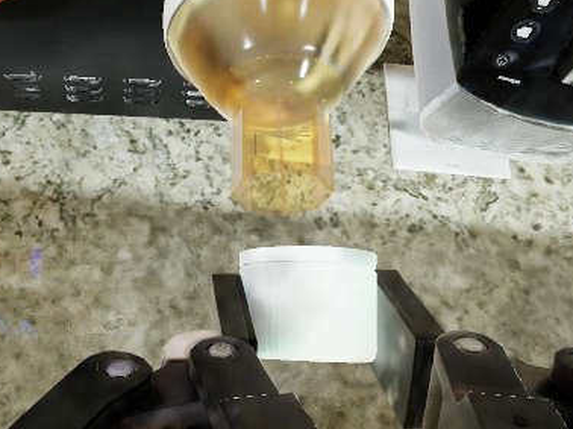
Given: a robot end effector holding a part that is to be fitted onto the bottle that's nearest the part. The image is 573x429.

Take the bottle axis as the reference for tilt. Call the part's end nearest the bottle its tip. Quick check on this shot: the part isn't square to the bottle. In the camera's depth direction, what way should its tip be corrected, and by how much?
Away from the camera, 16°

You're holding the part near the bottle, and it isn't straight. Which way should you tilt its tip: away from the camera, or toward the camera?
away

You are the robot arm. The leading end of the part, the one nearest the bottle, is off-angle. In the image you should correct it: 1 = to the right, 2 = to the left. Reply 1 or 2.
2

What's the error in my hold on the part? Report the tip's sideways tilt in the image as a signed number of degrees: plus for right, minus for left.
3°

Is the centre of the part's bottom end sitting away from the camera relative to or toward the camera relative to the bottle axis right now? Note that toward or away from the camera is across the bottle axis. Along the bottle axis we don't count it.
Toward

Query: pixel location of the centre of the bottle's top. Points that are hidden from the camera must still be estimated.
(281, 194)

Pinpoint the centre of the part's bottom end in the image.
(306, 254)

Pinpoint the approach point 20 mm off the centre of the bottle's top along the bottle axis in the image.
(284, 264)

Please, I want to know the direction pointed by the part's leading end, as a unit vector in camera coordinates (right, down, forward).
[0.04, -0.99, 0.12]

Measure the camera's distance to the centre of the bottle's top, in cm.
18.0 cm

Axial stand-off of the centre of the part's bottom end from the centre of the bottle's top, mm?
21 mm

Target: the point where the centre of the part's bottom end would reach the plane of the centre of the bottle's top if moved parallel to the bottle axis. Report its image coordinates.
(302, 178)
